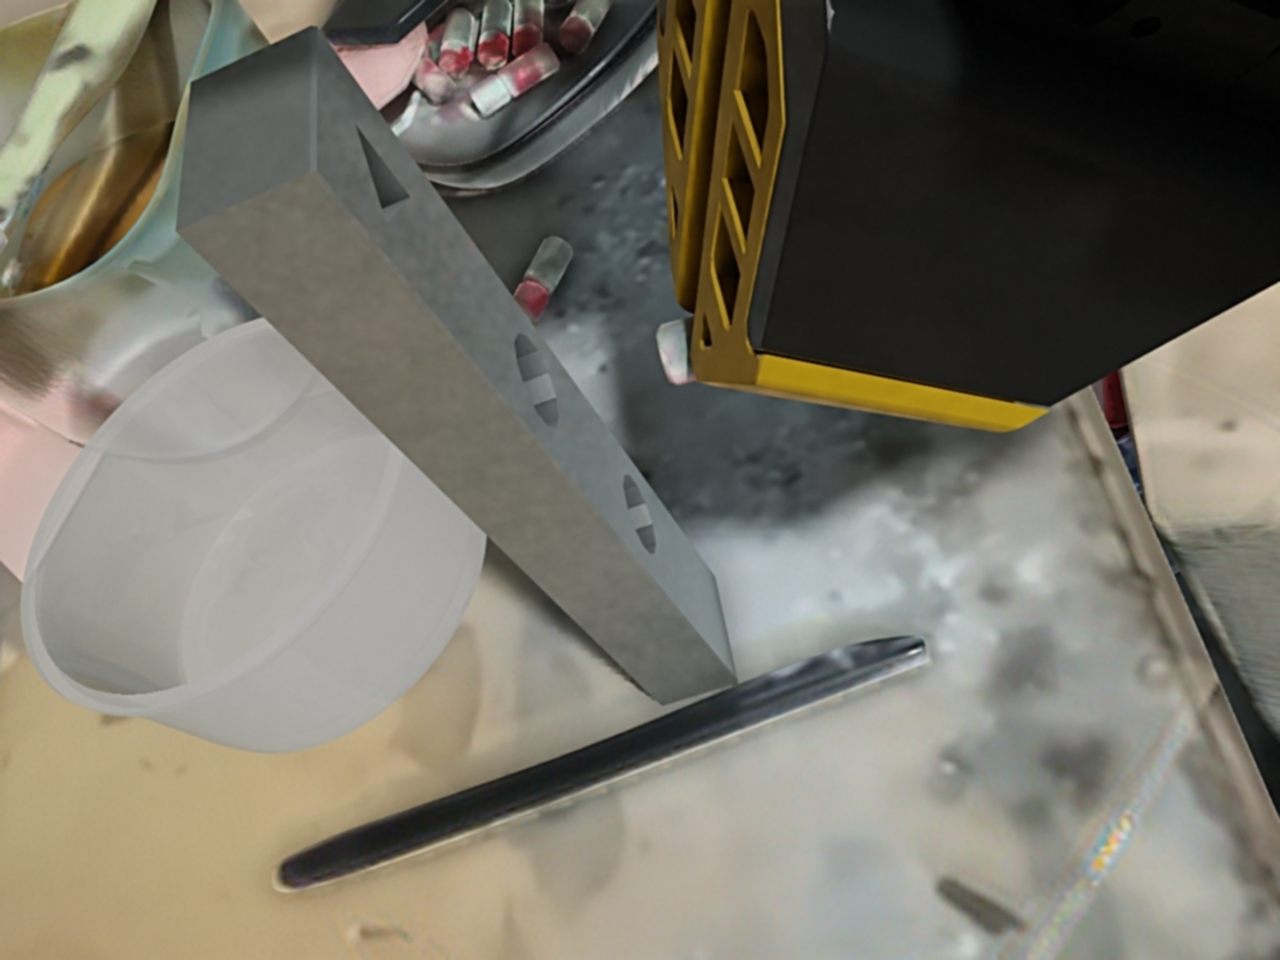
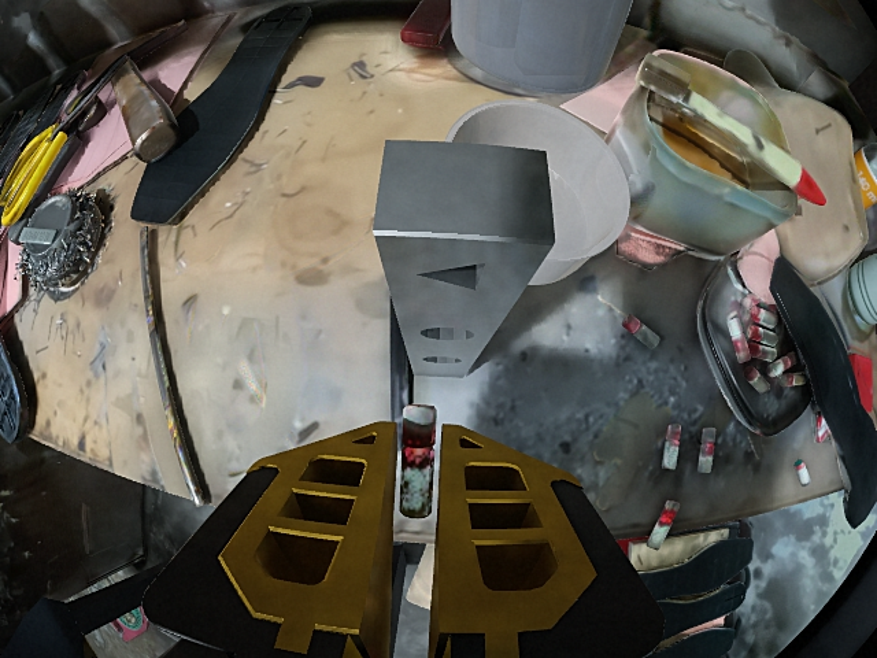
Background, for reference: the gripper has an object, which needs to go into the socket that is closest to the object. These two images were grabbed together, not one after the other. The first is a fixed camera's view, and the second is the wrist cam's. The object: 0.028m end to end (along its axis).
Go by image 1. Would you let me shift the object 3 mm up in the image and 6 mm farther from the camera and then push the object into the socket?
Not yet. Swing the object's back end 5° up in the image and 6° closer to the camera, pivoting on its leading end. Then make that move, and push it straight in.

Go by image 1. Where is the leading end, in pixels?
(662, 357)

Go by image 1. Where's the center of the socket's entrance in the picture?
(537, 380)

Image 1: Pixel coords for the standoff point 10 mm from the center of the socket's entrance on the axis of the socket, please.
(602, 356)

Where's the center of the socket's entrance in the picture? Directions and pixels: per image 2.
(447, 334)

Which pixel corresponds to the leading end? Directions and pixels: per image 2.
(420, 405)

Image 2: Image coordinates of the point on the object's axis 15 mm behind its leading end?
(417, 464)

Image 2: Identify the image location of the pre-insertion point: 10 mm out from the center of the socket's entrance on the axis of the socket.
(445, 372)

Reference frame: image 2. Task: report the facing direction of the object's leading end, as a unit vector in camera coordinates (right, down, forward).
[0.05, -0.99, 0.12]

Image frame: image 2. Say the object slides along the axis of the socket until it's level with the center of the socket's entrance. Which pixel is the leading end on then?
(424, 331)

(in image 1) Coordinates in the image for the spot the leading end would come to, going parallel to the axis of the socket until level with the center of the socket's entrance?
(534, 404)

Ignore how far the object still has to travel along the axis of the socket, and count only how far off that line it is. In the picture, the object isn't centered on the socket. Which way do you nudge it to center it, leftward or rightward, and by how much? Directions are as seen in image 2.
Rightward, 6 mm
